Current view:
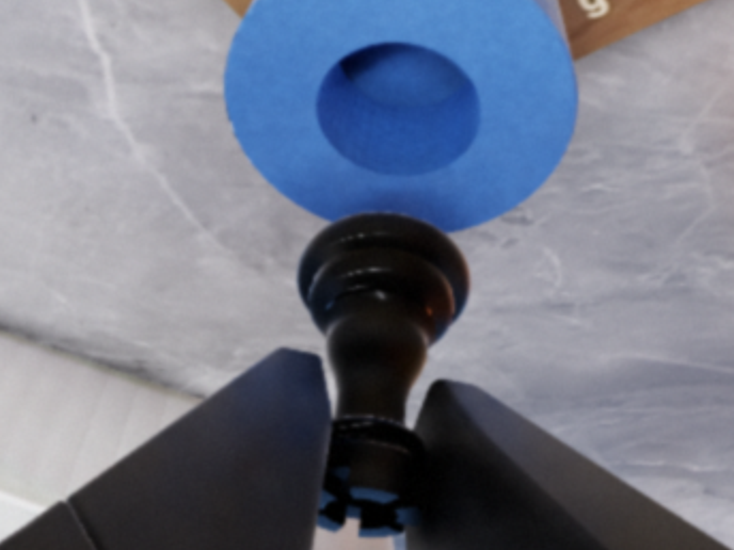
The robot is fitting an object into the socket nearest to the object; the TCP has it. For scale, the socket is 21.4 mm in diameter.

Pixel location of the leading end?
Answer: x=384, y=271

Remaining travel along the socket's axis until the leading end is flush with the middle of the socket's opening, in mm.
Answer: 24.3 mm

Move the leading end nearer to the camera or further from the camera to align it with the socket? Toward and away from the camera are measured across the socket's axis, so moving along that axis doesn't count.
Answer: Nearer

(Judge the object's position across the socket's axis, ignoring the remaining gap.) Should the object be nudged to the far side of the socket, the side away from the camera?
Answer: No

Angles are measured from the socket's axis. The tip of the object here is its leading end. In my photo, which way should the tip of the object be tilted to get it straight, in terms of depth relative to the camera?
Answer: Toward the camera

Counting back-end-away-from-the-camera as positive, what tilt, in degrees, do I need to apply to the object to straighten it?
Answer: 3 degrees

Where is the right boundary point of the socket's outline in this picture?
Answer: x=480, y=124

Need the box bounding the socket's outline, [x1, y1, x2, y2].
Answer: [316, 43, 480, 175]

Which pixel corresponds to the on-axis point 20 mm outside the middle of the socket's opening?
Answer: x=384, y=221

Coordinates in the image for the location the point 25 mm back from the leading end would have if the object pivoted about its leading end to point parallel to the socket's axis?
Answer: x=359, y=485

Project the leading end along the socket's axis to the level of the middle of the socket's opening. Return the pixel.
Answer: x=400, y=134

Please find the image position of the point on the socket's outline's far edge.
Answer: x=390, y=175

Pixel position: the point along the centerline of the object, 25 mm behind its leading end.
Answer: x=363, y=480

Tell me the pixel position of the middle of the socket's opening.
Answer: x=398, y=113

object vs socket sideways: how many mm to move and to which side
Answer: 0.7 mm, left

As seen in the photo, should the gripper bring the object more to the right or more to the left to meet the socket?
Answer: It should bring it more to the left.

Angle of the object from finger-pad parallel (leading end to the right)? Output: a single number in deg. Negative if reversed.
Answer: +2

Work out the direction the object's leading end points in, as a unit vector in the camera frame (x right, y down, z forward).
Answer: [0.07, -0.73, 0.68]

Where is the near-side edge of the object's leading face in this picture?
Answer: x=392, y=206
